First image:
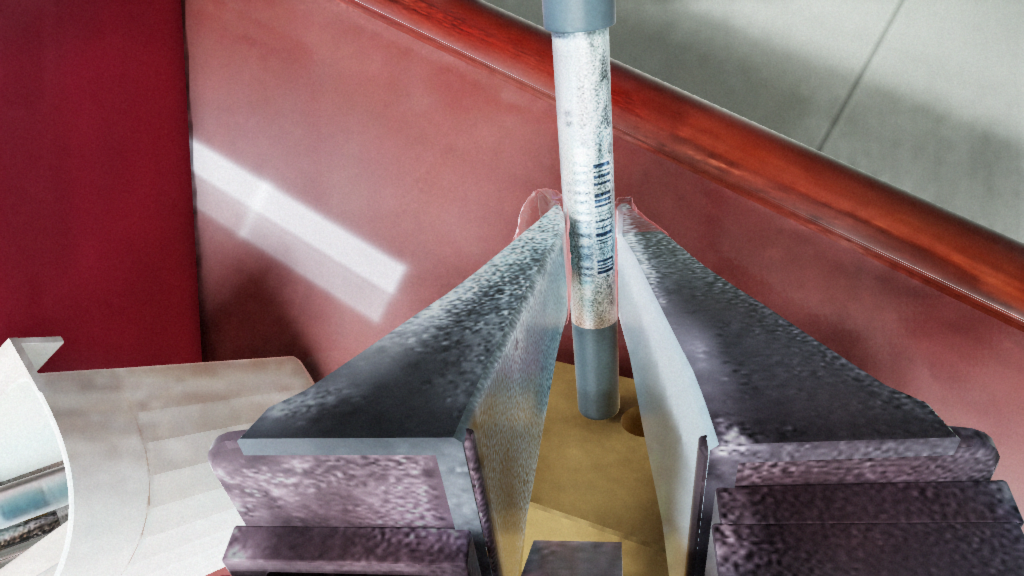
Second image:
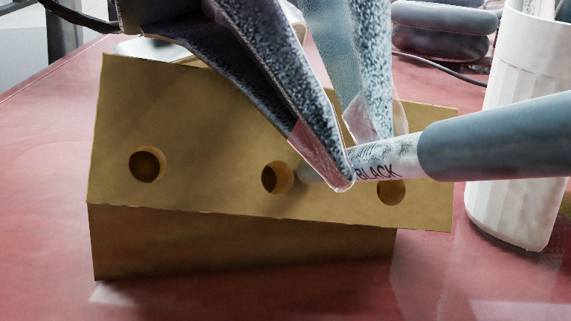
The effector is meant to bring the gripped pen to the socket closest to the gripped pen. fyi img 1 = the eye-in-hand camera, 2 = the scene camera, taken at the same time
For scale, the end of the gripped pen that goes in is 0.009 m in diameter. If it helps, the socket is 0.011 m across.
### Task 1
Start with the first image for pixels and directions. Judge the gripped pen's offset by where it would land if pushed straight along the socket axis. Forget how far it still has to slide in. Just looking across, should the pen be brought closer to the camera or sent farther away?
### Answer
closer

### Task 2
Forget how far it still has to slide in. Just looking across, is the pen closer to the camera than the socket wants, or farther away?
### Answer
farther away

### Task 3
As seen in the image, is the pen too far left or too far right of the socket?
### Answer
Too far left

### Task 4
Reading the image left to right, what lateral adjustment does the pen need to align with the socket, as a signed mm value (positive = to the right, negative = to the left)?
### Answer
+9.9 mm

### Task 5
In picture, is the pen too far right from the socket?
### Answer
No
